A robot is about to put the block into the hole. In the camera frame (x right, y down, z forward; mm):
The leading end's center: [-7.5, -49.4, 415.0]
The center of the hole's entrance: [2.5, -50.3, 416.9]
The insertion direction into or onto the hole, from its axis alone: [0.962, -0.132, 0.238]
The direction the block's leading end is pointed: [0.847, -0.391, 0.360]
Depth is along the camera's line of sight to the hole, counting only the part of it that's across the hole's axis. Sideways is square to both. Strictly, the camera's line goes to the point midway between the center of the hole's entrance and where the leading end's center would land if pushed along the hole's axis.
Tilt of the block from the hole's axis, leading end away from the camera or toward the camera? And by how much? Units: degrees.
10° away
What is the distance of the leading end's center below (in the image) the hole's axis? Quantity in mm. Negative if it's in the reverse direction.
-0.4
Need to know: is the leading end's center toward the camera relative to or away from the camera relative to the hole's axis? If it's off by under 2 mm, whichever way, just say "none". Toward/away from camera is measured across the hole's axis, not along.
none
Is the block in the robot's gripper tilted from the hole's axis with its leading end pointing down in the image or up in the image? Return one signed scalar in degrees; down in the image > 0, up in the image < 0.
-15
